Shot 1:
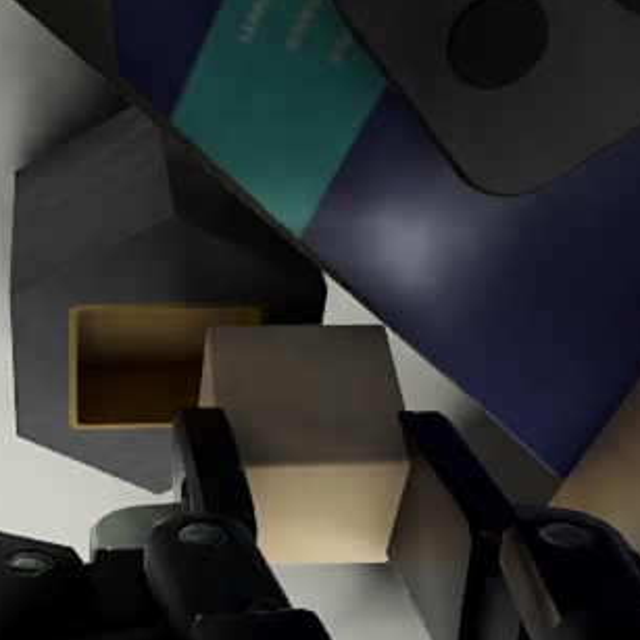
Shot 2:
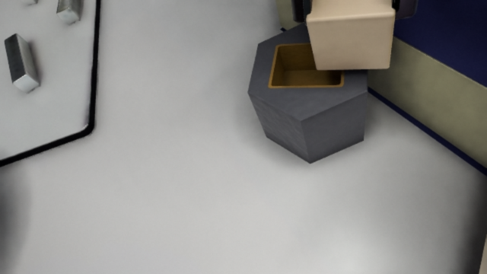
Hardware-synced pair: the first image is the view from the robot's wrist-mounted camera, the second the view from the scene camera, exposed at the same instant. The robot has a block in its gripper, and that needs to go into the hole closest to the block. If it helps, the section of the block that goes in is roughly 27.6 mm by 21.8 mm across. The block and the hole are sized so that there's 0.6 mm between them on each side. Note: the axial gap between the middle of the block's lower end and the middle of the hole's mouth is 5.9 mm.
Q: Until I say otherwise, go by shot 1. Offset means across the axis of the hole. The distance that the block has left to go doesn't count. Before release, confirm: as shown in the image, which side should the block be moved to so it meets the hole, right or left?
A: Left

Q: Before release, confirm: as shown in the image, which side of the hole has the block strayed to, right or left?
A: Right
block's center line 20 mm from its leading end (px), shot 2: (353, 11)
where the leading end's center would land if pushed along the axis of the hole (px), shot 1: (281, 353)
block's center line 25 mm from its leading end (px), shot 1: (311, 495)
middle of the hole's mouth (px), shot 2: (307, 64)

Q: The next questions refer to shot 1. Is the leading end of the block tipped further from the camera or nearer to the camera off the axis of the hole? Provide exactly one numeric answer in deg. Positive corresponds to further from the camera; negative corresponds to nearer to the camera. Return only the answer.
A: -6

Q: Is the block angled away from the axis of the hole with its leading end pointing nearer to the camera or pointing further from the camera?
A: nearer
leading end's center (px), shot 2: (352, 47)
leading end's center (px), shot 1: (286, 375)

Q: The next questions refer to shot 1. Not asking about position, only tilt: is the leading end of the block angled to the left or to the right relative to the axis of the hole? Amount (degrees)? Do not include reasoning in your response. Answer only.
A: right, 1 degree
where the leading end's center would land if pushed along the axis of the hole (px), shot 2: (352, 57)
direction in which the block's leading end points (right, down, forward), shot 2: [0.28, 0.40, 0.87]
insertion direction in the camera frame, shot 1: [-0.02, -0.64, 0.76]
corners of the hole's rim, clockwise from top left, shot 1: (75, 309), (261, 307), (248, 422), (76, 424)
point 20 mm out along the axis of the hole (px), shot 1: (175, 448)
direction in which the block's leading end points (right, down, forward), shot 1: [-0.03, -0.72, 0.70]
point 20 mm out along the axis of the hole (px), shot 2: (301, 28)
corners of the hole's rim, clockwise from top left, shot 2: (278, 46), (343, 42), (340, 85), (270, 86)
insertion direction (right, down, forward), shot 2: [0.26, 0.49, 0.83]
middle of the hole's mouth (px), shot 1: (165, 368)
